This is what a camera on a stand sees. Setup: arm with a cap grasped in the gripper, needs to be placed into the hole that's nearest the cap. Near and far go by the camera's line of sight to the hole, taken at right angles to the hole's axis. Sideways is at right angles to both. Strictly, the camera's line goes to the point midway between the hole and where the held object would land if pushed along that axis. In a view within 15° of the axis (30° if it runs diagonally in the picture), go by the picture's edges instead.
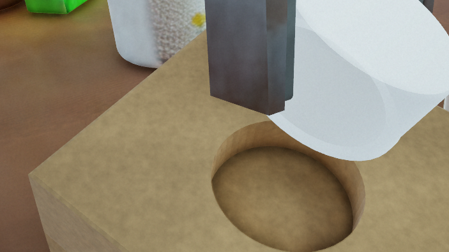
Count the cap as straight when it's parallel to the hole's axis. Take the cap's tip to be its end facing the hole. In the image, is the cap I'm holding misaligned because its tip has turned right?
No

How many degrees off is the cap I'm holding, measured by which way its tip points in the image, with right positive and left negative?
-19°

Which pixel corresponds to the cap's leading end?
(318, 80)

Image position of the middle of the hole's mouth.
(287, 179)

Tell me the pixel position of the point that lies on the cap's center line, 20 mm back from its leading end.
(374, 15)

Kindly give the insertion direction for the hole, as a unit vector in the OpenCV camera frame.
[-0.05, 0.71, 0.70]

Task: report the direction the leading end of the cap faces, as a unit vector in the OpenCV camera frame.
[-0.38, 0.65, 0.66]

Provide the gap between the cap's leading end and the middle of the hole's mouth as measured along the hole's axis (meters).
0.0381 m

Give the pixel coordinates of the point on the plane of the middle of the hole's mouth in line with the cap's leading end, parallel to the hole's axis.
(287, 180)

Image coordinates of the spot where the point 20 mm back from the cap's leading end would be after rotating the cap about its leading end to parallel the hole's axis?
(341, 7)
